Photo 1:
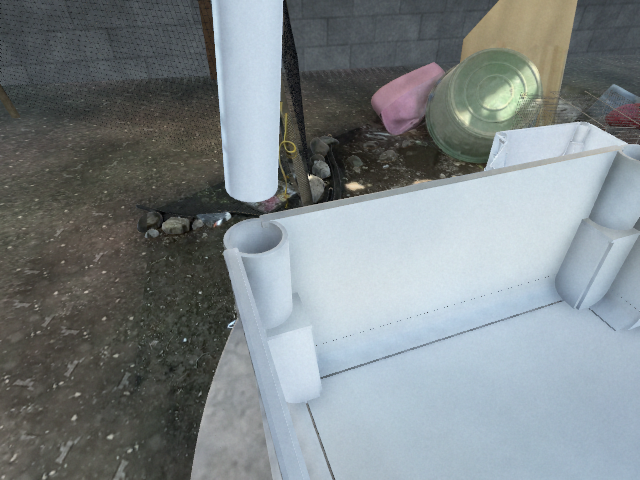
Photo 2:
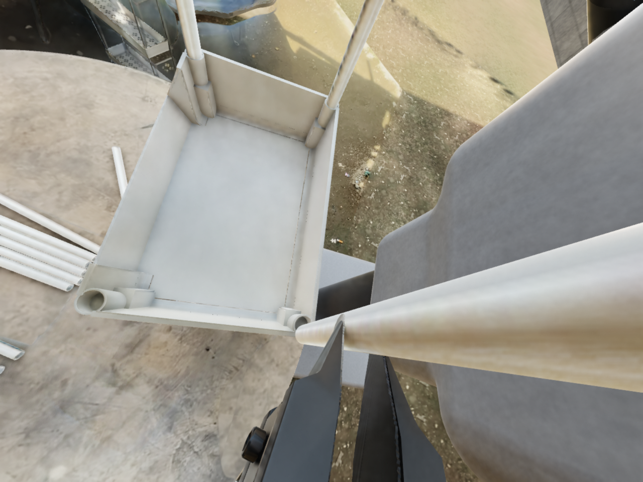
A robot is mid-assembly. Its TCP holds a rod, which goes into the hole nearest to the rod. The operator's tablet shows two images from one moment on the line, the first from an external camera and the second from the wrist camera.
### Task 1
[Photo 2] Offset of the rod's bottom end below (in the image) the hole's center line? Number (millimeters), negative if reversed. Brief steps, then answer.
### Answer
Leading end at x=304, y=334, hole at x=303, y=325
Gap along the axis ≈ 12.1 mm
Pushed straight in, it lands at x=300, y=333
Its miss has a component of 7.7 px toward the bottom of the picture
Scale that way ≈ 1.26 px/mm
Offset = 7.7 / 1.26 = 6.1 mm
Final answer: 6.1
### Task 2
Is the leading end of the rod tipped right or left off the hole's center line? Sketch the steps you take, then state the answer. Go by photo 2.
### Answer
Leading end at x=304, y=334
50 mm back along its center line: x=317, y=333
If it were straight, that would be at x=323, y=341
The difference has a component of 4.9 px left
At about 1.58 px/mm, that's 4.9 / 1.58 = 3.1 mm
Its back end leans asin(3.1 / 50) = 4° that way, so its leading end points right
Final answer: Right
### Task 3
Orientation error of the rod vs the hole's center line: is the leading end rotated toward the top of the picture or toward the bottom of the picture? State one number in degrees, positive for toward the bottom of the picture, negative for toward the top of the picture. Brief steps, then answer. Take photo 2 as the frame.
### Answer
Leading end at x=304, y=334
50 mm back along its center line: x=317, y=333
If it were straight, that would be at x=323, y=341
The difference has a component of 7.8 px toward the top of the picture
At about 1.78 px/mm, that's 7.8 / 1.78 = 4.4 mm
Its back end leans asin(4.4 / 50) = 5° that way, so its leading end points toward the bottom of the picture
Final answer: 5
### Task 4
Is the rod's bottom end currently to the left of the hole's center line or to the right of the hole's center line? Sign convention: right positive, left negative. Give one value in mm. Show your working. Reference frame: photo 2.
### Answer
Leading end at x=304, y=334, hole at x=303, y=325
Gap along the axis ≈ 12.1 mm
Pushed straight in, it lands at x=300, y=333
Its miss has a component of 2.6 px left
Scale that way ≈ 1.15 px/mm
Offset = 2.6 / 1.15 = 2.3 mm
Final answer: -2.3
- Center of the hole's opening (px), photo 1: x=255, y=236
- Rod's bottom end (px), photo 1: x=251, y=187
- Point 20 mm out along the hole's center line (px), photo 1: x=247, y=174
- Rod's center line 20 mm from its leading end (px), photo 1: x=250, y=119
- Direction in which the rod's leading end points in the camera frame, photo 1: [-0.10, 0.75, 0.66]
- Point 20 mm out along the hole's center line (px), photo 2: x=309, y=326
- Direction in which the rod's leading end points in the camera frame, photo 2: [-0.23, 0.37, 0.90]
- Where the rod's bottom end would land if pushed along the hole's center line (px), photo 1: x=256, y=222
